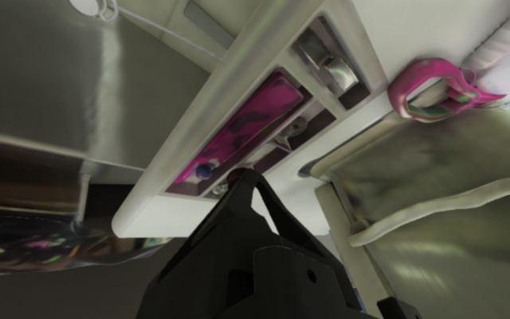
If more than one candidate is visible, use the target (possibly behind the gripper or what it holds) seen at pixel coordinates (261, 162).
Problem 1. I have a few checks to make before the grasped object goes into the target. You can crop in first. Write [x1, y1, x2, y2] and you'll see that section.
[110, 60, 320, 270]
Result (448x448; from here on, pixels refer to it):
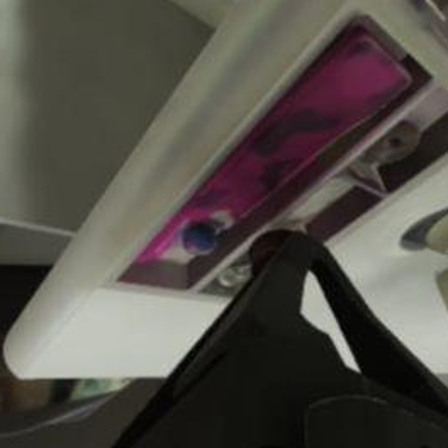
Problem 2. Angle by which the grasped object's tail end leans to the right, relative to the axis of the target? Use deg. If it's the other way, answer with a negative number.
2
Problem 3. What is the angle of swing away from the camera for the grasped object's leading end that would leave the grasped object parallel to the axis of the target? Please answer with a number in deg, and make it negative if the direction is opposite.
-12
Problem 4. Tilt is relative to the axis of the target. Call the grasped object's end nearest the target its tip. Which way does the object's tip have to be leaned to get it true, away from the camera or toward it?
Toward
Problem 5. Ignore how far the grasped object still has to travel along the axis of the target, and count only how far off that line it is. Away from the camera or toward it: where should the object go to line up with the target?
Away from it
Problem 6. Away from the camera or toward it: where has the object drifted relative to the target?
Toward it
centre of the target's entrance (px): (322, 218)
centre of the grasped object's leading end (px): (277, 249)
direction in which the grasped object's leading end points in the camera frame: [-0.21, -0.66, 0.72]
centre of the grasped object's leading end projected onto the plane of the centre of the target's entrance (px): (270, 215)
